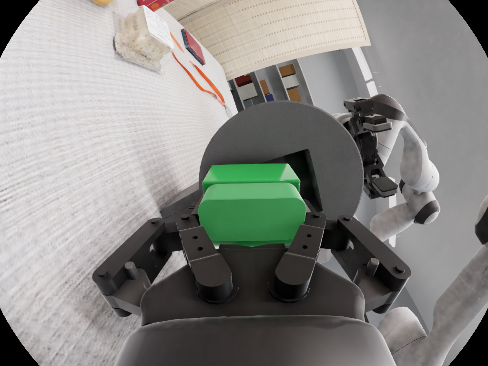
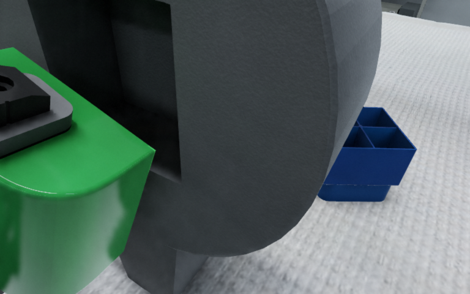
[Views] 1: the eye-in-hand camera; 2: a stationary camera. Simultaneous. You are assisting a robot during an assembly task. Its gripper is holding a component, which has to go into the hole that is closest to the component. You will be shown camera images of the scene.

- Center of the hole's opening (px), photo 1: (283, 191)
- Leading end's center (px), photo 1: (251, 199)
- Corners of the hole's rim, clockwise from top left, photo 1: (239, 169), (308, 148), (323, 211), (261, 228)
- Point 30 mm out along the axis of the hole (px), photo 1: (286, 206)
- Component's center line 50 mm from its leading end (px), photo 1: (252, 234)
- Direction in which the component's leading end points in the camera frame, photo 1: [0.01, -0.37, 0.93]
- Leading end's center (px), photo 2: (73, 161)
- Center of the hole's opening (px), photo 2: (105, 84)
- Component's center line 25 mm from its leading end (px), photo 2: (9, 197)
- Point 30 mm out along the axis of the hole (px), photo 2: (23, 121)
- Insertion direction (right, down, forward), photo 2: [0.50, -0.49, 0.71]
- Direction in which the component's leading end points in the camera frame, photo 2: [0.44, -0.44, 0.79]
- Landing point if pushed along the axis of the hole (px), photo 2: (104, 142)
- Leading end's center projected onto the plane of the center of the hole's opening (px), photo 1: (252, 192)

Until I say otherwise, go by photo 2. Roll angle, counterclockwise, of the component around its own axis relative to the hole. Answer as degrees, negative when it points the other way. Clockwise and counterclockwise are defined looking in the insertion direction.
-19

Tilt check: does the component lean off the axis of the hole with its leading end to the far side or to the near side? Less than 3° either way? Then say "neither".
Far side

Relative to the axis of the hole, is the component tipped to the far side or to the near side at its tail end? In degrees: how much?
Near side, 6°

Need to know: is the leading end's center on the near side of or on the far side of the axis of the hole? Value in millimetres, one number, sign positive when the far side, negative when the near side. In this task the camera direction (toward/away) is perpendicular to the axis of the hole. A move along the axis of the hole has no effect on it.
22.7

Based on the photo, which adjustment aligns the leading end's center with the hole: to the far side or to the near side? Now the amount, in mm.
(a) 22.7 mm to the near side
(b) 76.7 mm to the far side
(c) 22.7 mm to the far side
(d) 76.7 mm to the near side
a
